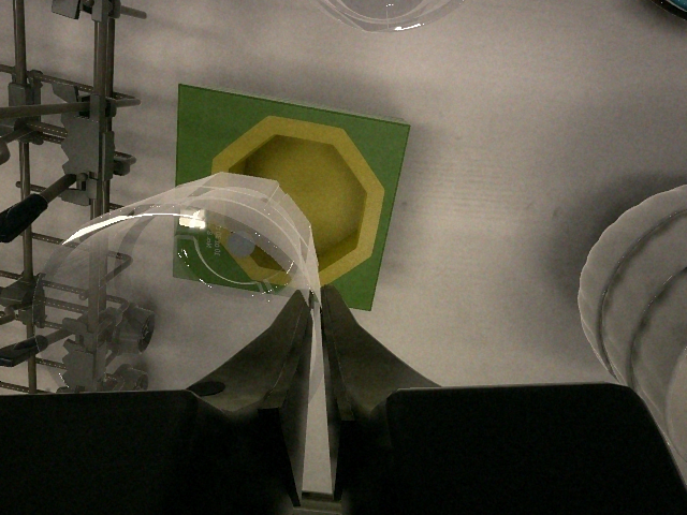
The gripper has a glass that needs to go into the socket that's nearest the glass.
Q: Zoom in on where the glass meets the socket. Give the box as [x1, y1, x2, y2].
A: [80, 90, 420, 430]
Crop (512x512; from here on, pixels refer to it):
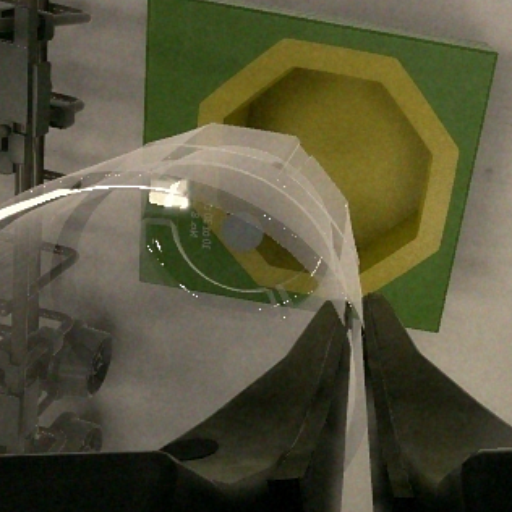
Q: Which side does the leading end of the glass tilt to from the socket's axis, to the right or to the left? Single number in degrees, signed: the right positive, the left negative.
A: -4
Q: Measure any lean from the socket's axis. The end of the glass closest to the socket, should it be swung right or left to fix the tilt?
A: It should be swung right.
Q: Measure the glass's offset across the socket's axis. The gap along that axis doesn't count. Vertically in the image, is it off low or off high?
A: Low
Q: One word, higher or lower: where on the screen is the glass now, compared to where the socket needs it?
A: lower
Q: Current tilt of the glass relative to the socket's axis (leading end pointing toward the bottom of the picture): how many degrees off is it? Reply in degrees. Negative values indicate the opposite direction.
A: -1
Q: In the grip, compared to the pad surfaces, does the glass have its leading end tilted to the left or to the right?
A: right
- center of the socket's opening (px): (322, 179)
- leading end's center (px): (246, 224)
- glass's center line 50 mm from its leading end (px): (206, 293)
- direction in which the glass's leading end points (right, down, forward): [-0.01, -0.38, 0.93]
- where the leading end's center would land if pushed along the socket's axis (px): (258, 209)
